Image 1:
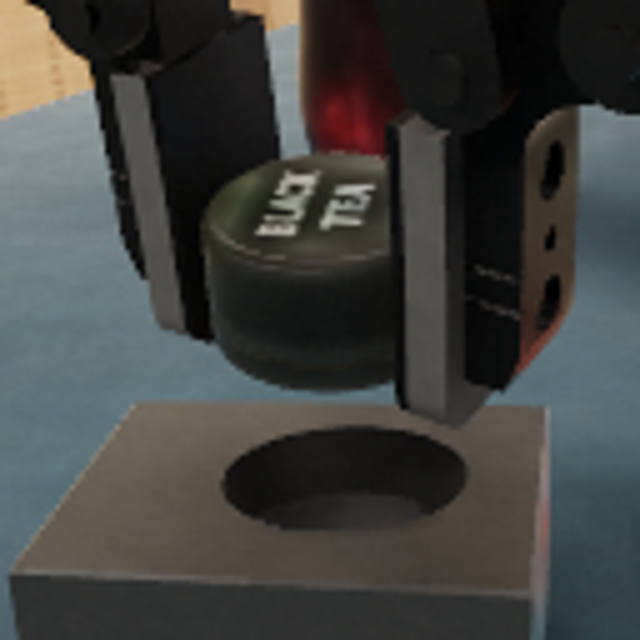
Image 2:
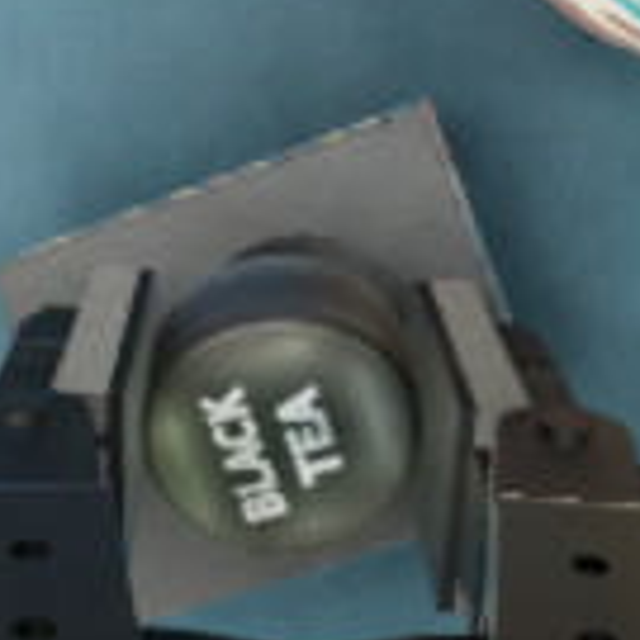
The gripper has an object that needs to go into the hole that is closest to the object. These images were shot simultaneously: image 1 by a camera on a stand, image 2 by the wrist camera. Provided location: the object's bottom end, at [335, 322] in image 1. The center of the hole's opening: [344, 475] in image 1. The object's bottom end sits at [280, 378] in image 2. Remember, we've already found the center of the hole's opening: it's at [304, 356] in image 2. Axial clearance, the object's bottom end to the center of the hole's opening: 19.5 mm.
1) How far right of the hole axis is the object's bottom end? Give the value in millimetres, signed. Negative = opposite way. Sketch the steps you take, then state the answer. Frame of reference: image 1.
Leading end at [335, 322], hole at [344, 475]
Gap along the axis ≈ 19.5 mm
Pushed straight in, it lands at [345, 469]
Its miss has a component of 1.8 px right
Scale that way ≈ 7.81 px/mm
Offset = 1.8 / 7.81 = 0.2 mm
Answer: 0.2

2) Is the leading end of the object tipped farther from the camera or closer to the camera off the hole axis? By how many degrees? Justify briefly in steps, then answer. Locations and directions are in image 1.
If it were straight, the object would be seen about 71° from end-on
It's seen about 57° from end-on
Its tail end leans 71 - 57 = 14° closer to the camera, so its leading end points farther from the camera
Answer: farther, 14°

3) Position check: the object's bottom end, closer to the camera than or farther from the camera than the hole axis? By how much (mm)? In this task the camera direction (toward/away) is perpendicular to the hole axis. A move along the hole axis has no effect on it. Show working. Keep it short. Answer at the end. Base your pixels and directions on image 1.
Image 1: leading end at [335, 322], hole at [344, 475]
Image 2: leading end at [280, 378], hole at [304, 356]
Let g be the gap along the axis, d the offset away from image 1's camera, and s the offset to the right in image 1
s ≈ 0.2 mm
In image 1 it looks 18.5 mm out along the axis: 0.91 g + 0.41 d = 18.5
In image 2 it looks -1.4 mm across the axis (right is positive): -0.84 d + 0.54 s = -1.4
Solving: g = 19.5 mm, d = 1.8 mm
Answer: farther, 1.8 mm
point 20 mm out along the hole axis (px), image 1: [333, 323]
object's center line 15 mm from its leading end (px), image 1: [324, 213]
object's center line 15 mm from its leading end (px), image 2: [281, 438]
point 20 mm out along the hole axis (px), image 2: [286, 393]
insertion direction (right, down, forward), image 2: [0.12, -0.02, 0.99]
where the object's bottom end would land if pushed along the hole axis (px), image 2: [299, 344]
